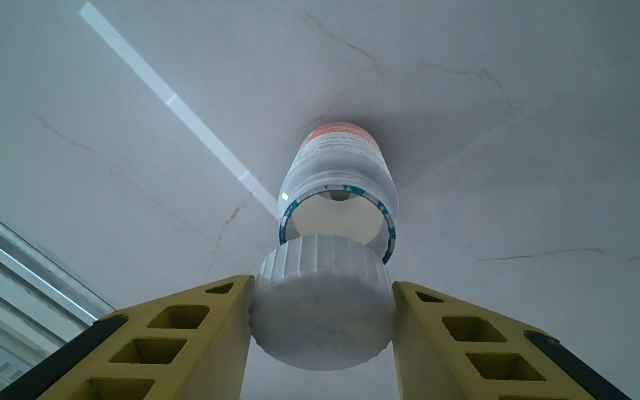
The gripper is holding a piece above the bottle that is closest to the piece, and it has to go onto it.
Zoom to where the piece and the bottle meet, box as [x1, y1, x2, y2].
[210, 140, 460, 390]
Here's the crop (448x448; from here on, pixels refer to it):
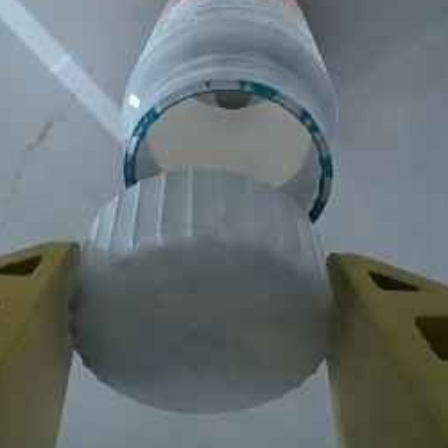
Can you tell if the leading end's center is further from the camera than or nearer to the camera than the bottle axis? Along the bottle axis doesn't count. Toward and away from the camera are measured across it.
further
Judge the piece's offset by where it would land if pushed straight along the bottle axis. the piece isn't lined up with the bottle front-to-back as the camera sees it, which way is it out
back, away from the camera
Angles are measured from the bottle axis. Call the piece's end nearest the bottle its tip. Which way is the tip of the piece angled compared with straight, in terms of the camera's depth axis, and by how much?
Toward the camera, 4.7°
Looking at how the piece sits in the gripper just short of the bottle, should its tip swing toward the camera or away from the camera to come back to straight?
Its tip should swing 4.7° away from the camera.
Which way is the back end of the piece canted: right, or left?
It's canted right.
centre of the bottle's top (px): (227, 178)
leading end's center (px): (202, 263)
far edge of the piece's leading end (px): (197, 343)
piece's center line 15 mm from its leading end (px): (202, 335)
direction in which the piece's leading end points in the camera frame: [0.01, -0.49, 0.87]
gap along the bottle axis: 0.0025 m
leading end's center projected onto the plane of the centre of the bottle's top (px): (203, 254)
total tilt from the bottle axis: 5.9°
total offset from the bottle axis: 0.0167 m
